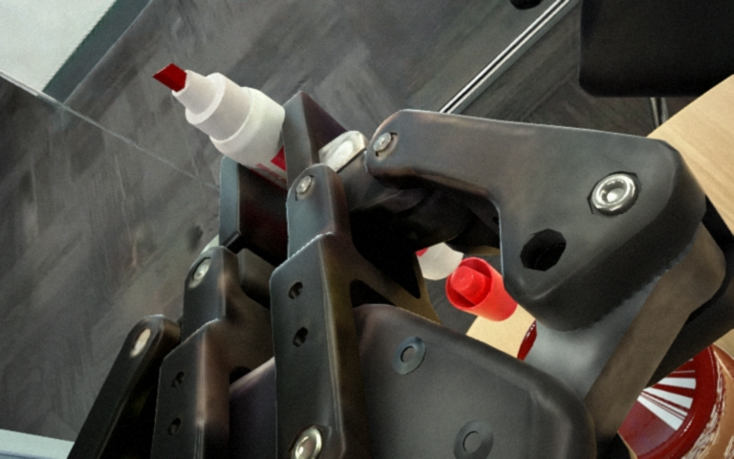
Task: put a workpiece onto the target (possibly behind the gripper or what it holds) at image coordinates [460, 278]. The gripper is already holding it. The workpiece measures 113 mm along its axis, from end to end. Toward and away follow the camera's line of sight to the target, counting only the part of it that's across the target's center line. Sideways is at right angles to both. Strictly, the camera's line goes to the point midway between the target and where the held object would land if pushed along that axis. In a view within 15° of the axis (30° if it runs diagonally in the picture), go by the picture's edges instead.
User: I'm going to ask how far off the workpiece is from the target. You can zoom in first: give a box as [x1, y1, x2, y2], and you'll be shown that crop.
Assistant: [380, 220, 500, 340]
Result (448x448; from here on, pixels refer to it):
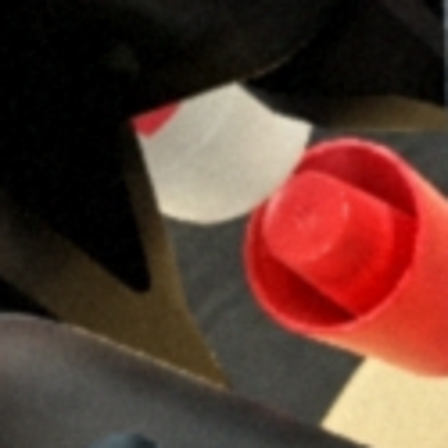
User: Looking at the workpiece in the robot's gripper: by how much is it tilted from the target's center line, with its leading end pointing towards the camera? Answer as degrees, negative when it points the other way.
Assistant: -1
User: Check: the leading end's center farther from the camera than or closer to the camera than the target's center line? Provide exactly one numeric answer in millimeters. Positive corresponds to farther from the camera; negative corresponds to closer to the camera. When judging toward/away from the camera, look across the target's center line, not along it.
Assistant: 2
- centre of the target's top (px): (302, 217)
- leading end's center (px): (224, 127)
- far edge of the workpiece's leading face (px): (156, 84)
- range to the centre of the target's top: 23.4 cm
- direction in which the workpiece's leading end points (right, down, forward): [0.60, 0.37, 0.71]
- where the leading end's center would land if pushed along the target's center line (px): (308, 181)
